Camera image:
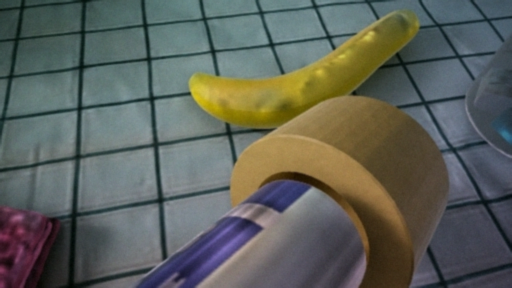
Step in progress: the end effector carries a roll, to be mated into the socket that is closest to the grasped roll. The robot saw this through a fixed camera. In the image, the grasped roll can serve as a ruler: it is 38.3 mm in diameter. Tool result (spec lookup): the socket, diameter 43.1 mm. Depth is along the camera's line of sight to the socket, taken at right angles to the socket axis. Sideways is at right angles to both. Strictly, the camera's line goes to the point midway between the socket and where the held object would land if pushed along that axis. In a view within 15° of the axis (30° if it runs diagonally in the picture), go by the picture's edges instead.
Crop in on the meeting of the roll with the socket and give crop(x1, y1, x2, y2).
crop(240, 28, 500, 288)
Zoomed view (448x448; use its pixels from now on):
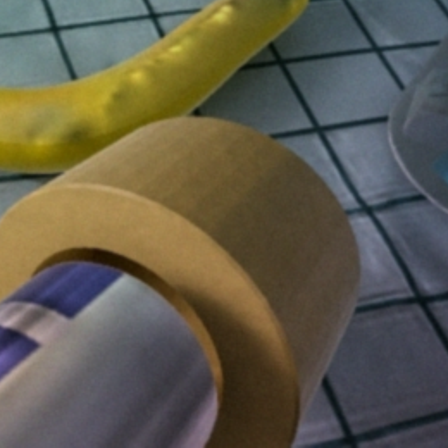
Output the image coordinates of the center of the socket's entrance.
(113, 348)
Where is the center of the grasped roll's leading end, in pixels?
(117, 353)
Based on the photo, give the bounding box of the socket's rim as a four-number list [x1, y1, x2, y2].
[25, 247, 222, 444]
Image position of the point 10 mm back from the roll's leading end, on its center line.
(85, 387)
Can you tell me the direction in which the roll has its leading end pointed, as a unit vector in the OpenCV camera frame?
[0.62, -0.38, 0.68]
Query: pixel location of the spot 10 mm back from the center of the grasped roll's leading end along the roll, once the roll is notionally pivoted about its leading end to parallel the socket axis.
(86, 387)
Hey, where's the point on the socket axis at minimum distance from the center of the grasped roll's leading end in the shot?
(90, 373)
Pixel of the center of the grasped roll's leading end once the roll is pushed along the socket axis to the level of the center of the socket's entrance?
(140, 328)
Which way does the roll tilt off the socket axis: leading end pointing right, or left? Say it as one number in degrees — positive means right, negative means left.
1
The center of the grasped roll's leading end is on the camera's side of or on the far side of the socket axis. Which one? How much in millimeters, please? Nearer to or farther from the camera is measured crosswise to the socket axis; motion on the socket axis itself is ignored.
9.2 mm to the camera's side
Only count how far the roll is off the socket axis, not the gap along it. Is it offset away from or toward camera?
Toward
